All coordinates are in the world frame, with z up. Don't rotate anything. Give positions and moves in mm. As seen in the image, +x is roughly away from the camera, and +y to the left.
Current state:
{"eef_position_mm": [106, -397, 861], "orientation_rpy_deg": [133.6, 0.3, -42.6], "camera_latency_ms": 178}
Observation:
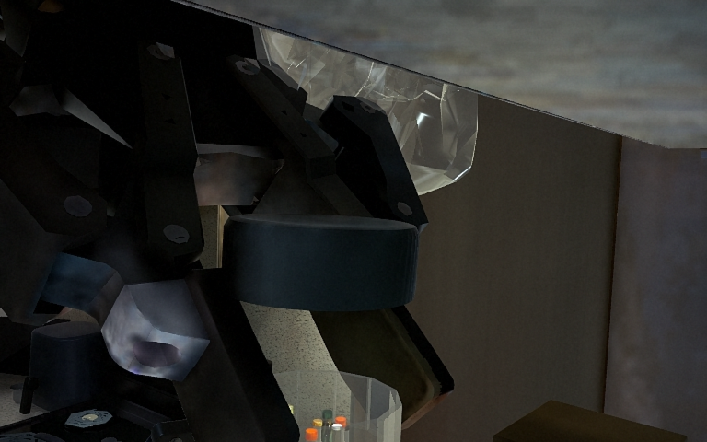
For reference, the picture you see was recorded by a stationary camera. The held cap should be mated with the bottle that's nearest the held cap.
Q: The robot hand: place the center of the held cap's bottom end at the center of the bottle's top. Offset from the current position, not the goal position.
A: [-4, -1, -21]
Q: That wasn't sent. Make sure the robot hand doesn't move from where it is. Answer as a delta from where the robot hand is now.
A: [0, 0, 0]
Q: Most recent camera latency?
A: 178 ms
